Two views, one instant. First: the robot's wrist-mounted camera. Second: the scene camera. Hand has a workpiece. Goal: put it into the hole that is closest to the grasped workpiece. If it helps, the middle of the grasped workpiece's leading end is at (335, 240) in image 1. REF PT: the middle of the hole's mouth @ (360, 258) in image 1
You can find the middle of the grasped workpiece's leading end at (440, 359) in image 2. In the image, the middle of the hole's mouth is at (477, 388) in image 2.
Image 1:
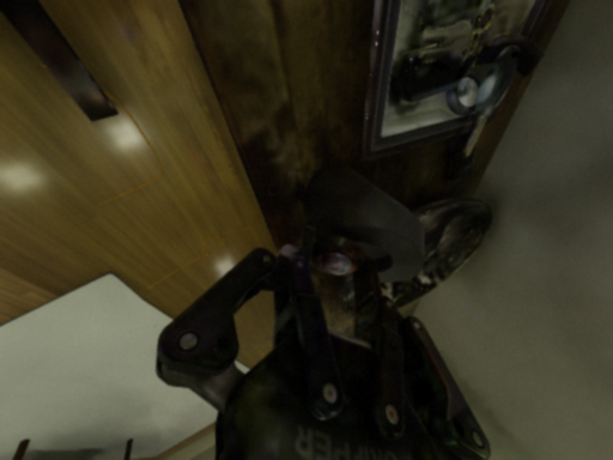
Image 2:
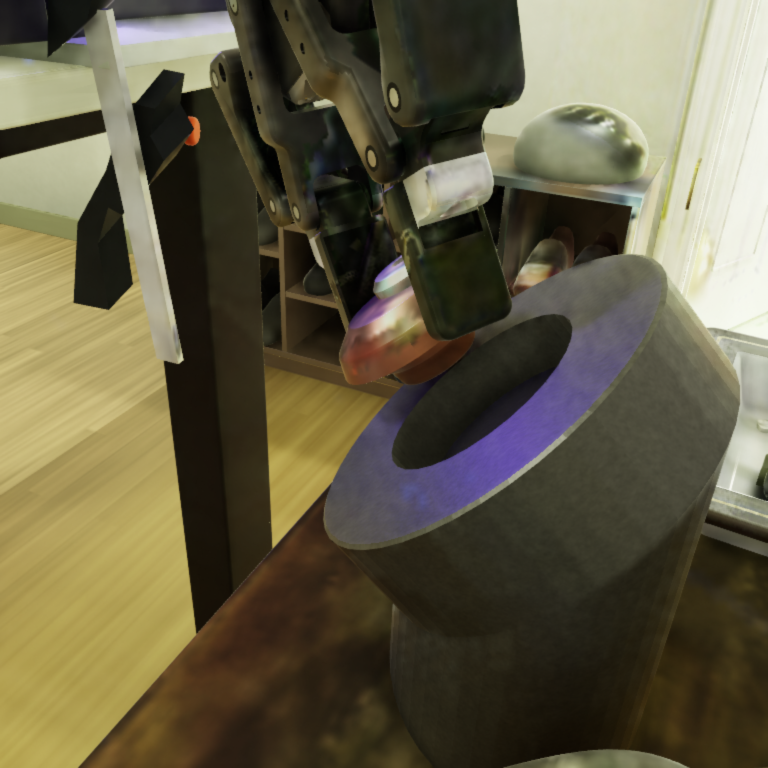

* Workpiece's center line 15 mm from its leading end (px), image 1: (332, 257)
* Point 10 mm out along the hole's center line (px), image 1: (358, 268)
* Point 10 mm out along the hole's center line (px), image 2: (450, 357)
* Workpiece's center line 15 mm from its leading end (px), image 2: (409, 316)
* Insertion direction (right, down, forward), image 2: [0.64, 0.73, 0.25]
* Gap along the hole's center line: 2.2 mm
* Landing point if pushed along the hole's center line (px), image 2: (445, 364)
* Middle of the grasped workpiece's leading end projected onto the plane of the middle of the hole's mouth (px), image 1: (336, 238)
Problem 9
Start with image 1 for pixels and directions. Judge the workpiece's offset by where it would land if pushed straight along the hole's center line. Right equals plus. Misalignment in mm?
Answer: -23.3 mm
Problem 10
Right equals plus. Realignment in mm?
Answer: 23.3 mm
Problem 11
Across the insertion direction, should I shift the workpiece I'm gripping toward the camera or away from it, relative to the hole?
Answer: I should shift it away from the camera.
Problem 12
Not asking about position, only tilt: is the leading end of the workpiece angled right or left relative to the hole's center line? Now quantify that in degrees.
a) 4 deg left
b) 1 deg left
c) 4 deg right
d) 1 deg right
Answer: a
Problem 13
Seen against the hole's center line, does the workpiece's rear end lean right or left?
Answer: Right
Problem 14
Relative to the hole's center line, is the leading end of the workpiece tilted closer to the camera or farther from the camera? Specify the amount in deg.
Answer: 1 deg farther
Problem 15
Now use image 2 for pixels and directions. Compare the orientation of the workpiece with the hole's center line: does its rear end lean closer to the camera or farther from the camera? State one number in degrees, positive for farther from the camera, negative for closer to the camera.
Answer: -2
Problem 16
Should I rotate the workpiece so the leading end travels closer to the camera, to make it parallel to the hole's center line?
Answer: Yes
